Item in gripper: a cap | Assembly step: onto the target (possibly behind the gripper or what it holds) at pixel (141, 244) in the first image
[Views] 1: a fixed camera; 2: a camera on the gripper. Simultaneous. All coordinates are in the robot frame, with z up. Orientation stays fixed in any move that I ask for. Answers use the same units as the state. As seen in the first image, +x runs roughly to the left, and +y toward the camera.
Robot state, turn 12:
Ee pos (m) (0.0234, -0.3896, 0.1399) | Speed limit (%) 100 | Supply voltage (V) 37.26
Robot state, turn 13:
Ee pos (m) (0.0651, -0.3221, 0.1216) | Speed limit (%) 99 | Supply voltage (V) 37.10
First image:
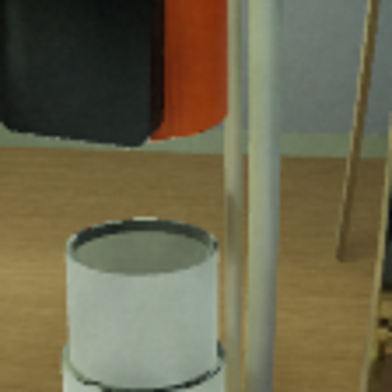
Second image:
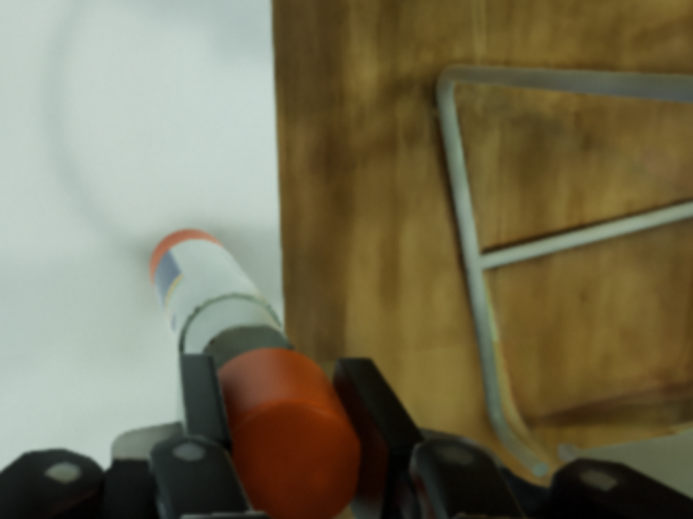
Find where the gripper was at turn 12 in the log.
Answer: (0.0234, -0.3896, 0.1399)

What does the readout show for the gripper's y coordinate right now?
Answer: -0.3221
